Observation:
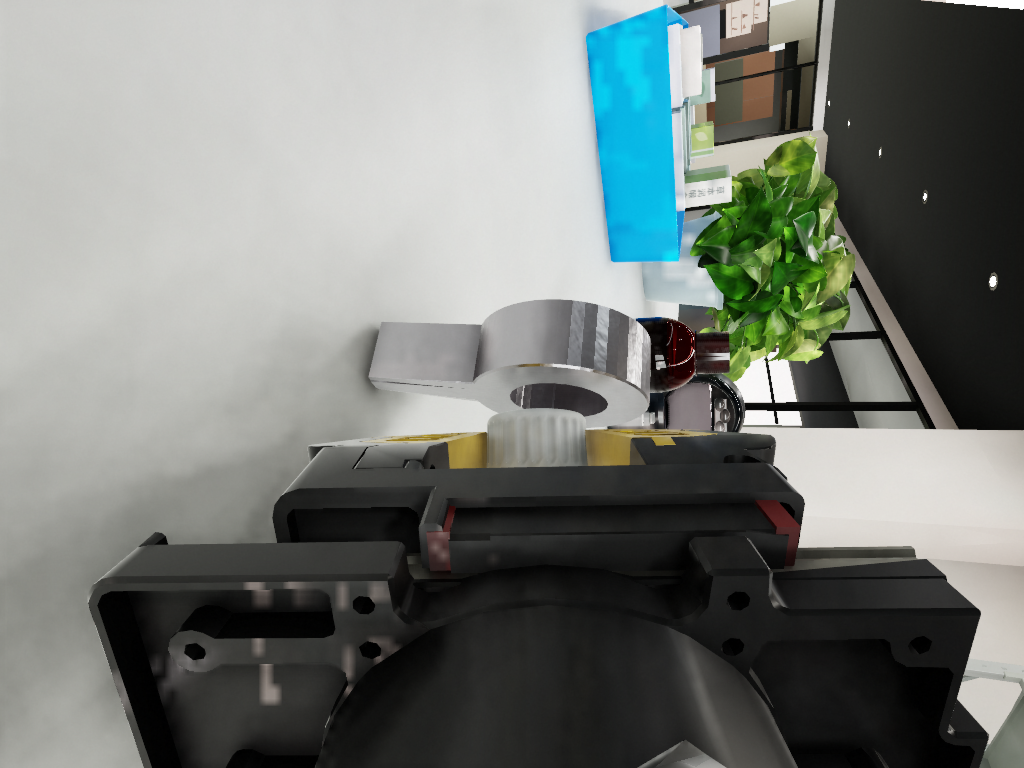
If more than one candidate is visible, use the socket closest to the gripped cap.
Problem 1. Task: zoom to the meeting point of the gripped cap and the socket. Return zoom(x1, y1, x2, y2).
zoom(390, 280, 660, 550)
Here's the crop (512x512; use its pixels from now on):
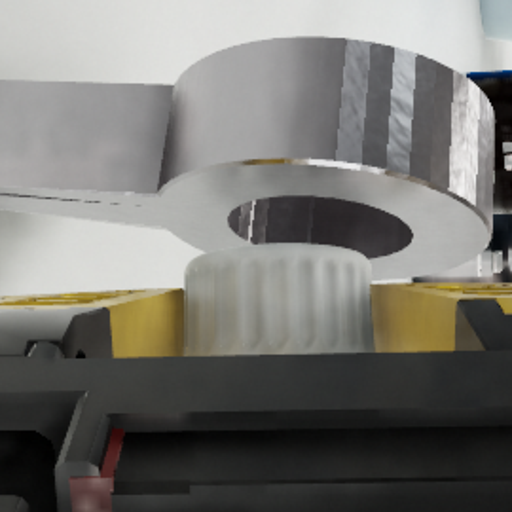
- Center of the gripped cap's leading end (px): (277, 259)
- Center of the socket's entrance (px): (319, 230)
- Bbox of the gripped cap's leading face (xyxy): [185, 240, 370, 275]
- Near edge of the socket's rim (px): (324, 196)
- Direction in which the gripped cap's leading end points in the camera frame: [-0.02, -0.97, 0.25]
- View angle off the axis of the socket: 70°
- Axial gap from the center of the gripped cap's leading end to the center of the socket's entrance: 7.5 mm
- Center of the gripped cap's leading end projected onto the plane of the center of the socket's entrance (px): (282, 215)
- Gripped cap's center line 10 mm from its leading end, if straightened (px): (270, 321)
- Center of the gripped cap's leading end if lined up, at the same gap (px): (315, 274)

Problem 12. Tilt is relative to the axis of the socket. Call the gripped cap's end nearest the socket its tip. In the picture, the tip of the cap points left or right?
left

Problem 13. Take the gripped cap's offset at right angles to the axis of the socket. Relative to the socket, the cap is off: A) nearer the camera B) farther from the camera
A

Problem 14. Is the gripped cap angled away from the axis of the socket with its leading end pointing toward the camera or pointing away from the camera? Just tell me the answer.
Toward

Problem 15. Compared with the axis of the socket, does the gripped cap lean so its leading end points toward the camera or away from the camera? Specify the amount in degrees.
Toward, 7°

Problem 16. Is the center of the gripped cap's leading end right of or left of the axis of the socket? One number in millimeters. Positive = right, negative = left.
-6.2

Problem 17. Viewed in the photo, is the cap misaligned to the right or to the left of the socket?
Left
